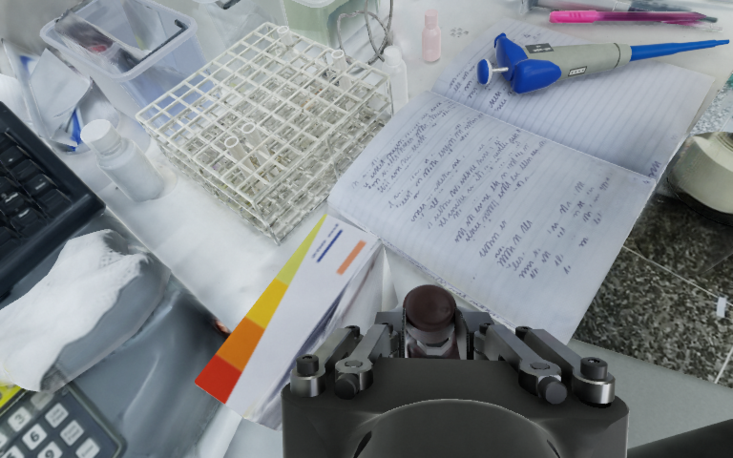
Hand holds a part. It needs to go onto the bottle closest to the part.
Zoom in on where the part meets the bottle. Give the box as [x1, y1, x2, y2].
[370, 240, 500, 370]
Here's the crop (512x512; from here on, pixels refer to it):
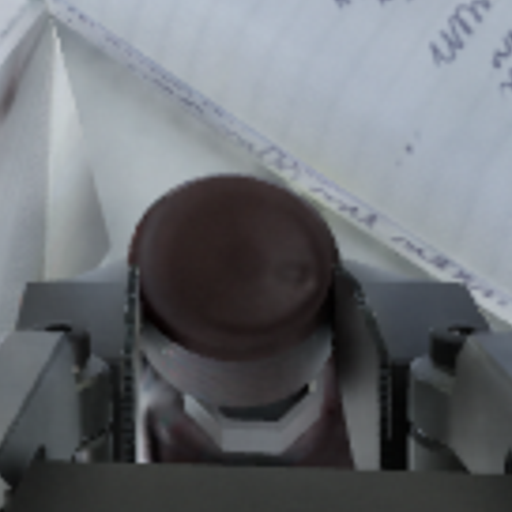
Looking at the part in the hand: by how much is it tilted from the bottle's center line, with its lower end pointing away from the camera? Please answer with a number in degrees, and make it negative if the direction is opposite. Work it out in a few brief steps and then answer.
Lower end at (234, 314)
10 mm back along its center line: (235, 278)
If it were straight, that would be at (234, 286)
The difference has a component of 8.8 px farther from the camera
At about 7.27 px/mm, that's 8.8 / 7.27 = 1.2 mm
Its back end leans asin(1.2 / 10) = 7° that way, so its lower end points closer to the camera
Final answer: -7
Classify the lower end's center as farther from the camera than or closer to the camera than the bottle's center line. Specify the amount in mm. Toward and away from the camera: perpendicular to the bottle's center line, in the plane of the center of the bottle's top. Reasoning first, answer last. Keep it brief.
Lower end at (234, 314), bottle at (253, 361)
Gap along the axis ≈ 32.9 mm
Pushed straight on, it lands at (235, 392)
Its miss has a component of 31.3 px closer to the camera
Scale that way ≈ 6.43 px/mm
Offset = 31.3 / 6.43 = 4.9 mm
Final answer: 4.9 mm closer
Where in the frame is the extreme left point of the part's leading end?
(132, 309)
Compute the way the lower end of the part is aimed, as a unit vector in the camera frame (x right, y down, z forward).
[0.10, 0.63, 0.77]
